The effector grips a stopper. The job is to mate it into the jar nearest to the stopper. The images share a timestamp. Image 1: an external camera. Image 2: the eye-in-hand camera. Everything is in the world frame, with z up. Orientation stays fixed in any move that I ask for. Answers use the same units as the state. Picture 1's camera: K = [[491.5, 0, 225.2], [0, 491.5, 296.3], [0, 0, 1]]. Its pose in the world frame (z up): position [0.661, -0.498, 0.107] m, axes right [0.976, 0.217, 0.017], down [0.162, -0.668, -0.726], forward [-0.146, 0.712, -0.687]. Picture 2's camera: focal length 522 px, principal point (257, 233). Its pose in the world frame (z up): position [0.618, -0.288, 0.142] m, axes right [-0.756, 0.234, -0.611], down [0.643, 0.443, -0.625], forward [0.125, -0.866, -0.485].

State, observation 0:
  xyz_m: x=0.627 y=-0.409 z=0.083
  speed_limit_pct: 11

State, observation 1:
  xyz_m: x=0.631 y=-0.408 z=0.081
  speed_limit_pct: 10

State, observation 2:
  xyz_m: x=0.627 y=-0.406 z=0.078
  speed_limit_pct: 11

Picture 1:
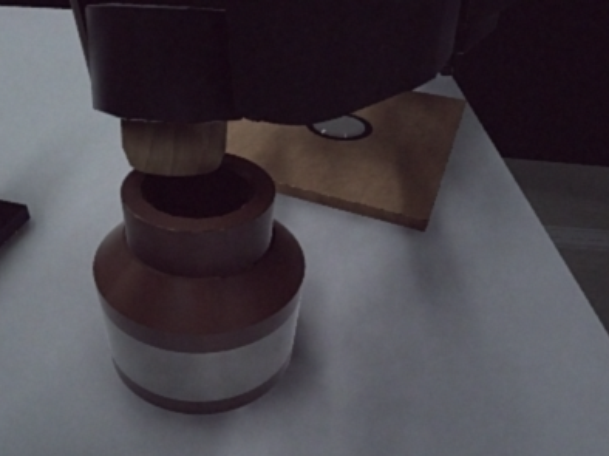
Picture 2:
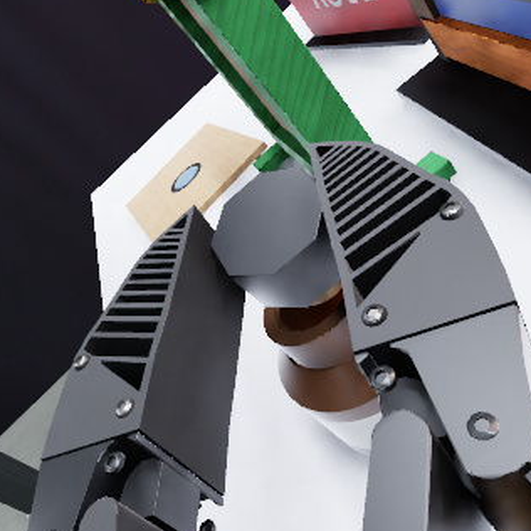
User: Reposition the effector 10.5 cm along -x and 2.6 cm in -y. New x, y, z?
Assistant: x=0.522 y=-0.432 z=0.078

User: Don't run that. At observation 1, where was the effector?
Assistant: x=0.631 y=-0.408 z=0.081
